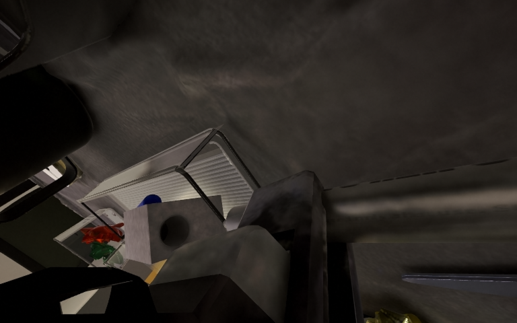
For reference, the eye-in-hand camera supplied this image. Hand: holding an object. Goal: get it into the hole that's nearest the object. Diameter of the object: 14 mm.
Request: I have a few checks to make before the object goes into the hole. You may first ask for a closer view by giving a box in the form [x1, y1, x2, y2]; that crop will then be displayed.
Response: [120, 160, 250, 290]
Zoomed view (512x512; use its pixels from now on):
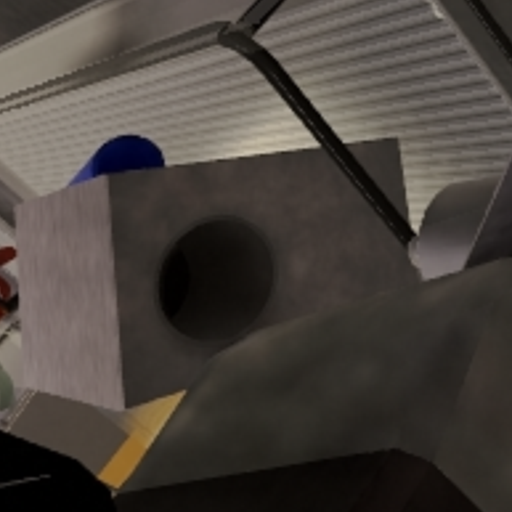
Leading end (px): (414, 251)
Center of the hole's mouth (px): (218, 279)
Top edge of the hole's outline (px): (221, 219)
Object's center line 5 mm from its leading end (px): (446, 248)
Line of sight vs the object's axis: 38.5°
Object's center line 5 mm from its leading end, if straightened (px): (443, 248)
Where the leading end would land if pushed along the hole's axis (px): (214, 268)
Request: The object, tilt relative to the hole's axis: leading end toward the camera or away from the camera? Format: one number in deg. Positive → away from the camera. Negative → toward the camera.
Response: -3.5
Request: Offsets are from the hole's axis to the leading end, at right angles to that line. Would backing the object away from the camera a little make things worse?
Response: No
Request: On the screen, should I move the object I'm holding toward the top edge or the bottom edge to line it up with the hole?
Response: bottom
